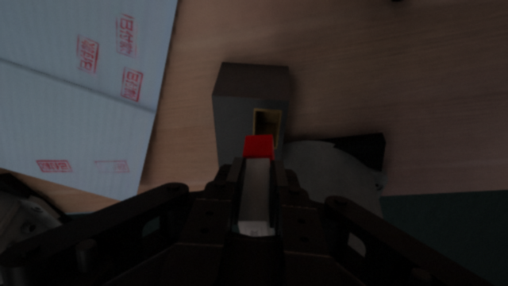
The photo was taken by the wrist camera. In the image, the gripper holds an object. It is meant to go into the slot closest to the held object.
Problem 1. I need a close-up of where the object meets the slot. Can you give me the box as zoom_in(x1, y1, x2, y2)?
zoom_in(120, 6, 400, 286)
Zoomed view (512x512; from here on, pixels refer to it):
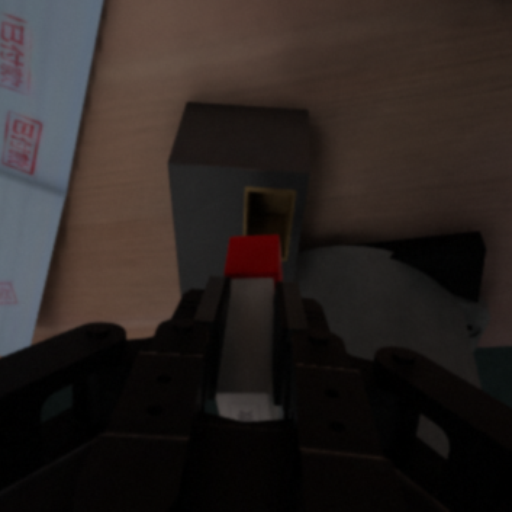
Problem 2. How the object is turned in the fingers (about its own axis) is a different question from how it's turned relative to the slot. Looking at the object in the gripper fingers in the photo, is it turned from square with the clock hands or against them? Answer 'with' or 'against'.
against
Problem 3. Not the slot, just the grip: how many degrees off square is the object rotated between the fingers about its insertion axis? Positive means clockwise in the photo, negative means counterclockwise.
-9.0°
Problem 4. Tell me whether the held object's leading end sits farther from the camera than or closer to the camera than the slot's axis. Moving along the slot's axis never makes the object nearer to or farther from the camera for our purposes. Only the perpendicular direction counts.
Closer
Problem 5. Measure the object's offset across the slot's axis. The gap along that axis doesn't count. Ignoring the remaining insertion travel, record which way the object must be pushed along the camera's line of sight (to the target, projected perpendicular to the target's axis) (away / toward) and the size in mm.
Away, 10.5 mm
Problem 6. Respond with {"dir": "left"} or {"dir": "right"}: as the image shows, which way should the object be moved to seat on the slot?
{"dir": "right"}
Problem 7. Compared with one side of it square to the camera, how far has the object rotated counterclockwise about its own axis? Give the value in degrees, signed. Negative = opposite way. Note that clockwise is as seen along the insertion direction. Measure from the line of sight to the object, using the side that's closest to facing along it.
8.0
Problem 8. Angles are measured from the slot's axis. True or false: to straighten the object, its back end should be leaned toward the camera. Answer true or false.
false
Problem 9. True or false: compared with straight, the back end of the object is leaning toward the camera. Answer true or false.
true
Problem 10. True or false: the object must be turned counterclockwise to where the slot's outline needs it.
False
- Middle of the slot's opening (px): [267, 226]
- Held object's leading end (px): [258, 273]
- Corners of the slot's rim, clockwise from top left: [247, 191], [292, 194], [284, 257], [244, 254]
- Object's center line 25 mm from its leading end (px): [255, 321]
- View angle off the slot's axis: 42.7 deg
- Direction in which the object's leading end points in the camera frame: [0.07, -0.63, 0.78]
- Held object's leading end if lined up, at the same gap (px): [263, 291]
